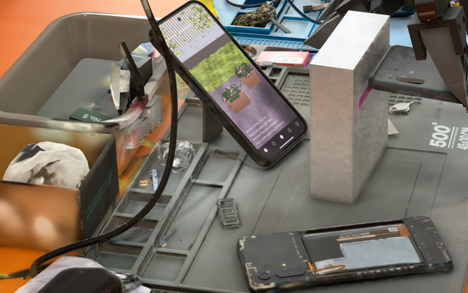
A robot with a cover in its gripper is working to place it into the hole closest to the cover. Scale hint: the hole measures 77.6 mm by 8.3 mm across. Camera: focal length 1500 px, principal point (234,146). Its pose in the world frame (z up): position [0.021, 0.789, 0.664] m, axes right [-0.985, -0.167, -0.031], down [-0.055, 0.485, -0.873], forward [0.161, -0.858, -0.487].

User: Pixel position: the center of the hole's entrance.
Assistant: (372,83)
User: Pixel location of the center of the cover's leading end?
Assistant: (377,64)
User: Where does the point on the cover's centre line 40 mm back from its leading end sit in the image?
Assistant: (423,72)
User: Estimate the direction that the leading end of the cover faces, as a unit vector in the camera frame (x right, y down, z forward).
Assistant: [-0.93, -0.17, 0.31]
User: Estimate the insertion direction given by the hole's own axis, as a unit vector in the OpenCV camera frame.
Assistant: [-0.93, -0.15, 0.32]
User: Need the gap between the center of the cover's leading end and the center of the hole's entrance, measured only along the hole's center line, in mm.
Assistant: 2.4 mm
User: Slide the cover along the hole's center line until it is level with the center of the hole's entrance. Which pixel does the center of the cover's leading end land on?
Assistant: (375,64)
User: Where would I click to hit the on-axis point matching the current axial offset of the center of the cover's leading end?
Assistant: (375,83)
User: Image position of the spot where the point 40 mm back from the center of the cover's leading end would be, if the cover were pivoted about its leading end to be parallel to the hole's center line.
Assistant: (424,71)
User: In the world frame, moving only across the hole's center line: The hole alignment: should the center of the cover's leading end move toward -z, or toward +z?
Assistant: -z
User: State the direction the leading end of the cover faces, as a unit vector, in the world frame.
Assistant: [0.98, -0.20, 0.03]
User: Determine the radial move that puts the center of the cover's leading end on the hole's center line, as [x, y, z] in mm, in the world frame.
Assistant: [1.5, 7.4, -14.2]
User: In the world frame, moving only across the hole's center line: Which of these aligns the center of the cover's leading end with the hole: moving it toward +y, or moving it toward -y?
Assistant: +y
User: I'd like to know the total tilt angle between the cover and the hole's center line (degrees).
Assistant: 2 degrees
